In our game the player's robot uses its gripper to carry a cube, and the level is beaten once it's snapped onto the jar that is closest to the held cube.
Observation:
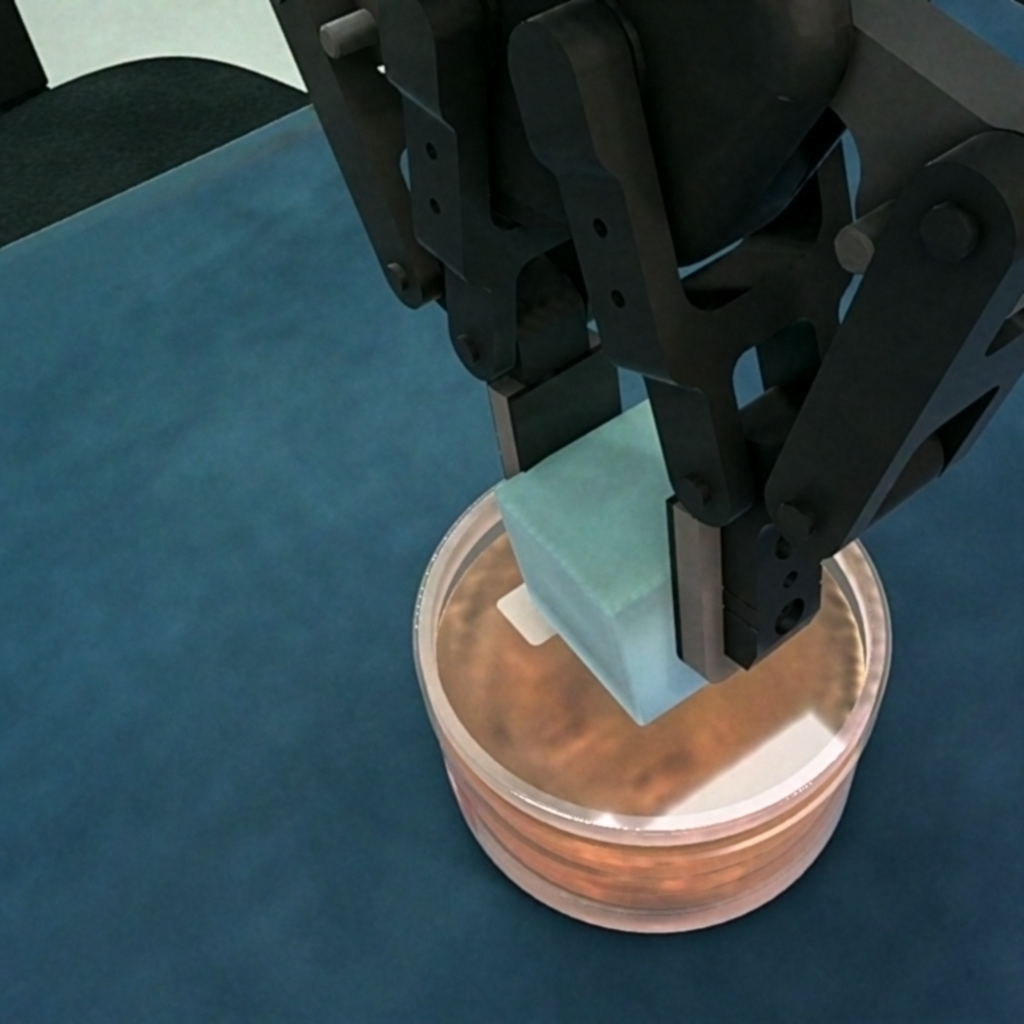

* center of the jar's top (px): (646, 610)
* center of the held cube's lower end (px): (666, 609)
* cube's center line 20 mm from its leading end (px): (649, 534)
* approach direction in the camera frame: [0.09, 0.62, 0.78]
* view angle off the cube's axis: 39.5°
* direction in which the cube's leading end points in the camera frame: [0.23, 0.68, 0.70]
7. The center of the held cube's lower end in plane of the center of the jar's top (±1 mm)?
no
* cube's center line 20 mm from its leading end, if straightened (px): (668, 541)
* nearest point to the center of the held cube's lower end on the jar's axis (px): (646, 586)
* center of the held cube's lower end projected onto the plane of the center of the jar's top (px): (665, 633)
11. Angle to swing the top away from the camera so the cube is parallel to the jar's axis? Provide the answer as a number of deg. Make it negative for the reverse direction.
-4.7
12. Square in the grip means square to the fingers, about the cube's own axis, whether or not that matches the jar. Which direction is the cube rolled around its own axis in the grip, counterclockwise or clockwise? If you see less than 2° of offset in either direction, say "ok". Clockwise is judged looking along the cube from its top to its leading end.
clockwise
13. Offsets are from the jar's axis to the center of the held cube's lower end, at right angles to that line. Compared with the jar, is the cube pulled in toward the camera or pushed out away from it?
Pulled in
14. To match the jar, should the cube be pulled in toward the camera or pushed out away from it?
Pushed out
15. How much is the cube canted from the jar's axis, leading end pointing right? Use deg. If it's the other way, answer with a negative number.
8.9
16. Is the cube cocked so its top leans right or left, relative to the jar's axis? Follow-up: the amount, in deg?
8.9° left
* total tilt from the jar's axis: 10.0°
